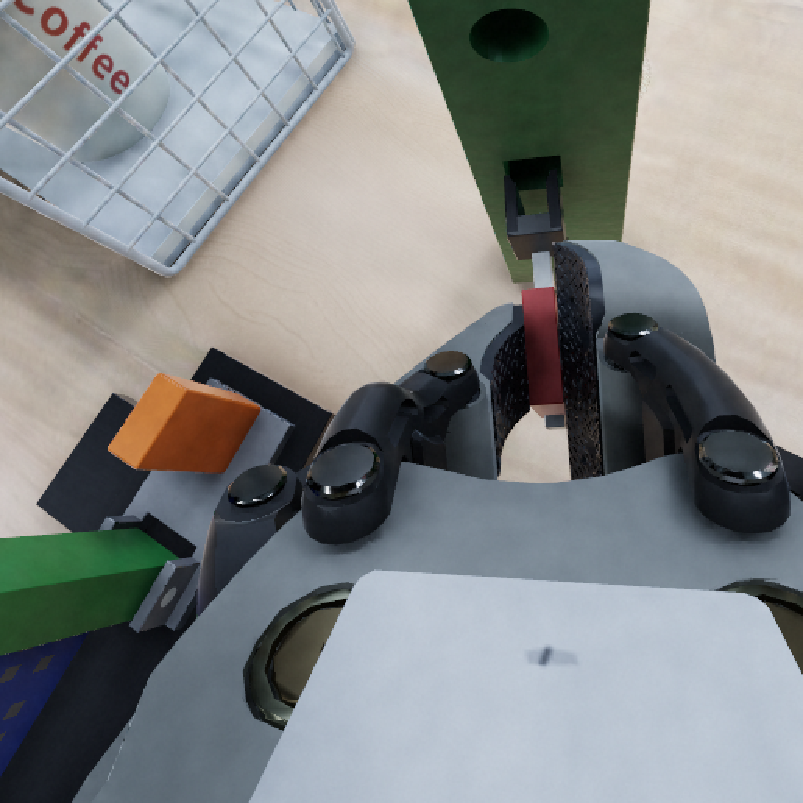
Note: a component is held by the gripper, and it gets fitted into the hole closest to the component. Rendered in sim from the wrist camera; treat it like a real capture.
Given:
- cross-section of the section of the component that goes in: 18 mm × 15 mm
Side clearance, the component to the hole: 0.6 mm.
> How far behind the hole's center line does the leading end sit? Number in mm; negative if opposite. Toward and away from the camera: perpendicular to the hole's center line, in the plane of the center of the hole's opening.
+3.6
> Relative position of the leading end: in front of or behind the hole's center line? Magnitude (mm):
3.6 mm behind
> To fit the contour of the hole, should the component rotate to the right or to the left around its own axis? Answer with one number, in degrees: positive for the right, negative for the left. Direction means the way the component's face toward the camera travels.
+3
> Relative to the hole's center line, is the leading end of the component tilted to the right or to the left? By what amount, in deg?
0°
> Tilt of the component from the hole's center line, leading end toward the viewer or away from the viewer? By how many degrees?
1° away
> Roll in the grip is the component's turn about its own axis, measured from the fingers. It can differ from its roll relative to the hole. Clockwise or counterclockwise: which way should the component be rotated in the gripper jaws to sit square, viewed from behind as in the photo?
Clockwise
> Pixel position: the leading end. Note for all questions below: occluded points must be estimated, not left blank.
[533, 186]
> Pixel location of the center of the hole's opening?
[534, 174]
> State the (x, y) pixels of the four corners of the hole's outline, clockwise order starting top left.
[502, 161], [560, 155], [563, 186], [510, 191]
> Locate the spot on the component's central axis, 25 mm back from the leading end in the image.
[540, 267]
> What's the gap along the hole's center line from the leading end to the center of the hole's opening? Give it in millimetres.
2.0 mm
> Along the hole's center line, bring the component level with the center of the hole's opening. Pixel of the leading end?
[533, 180]
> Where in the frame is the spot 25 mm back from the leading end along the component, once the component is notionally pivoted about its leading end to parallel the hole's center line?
[539, 267]
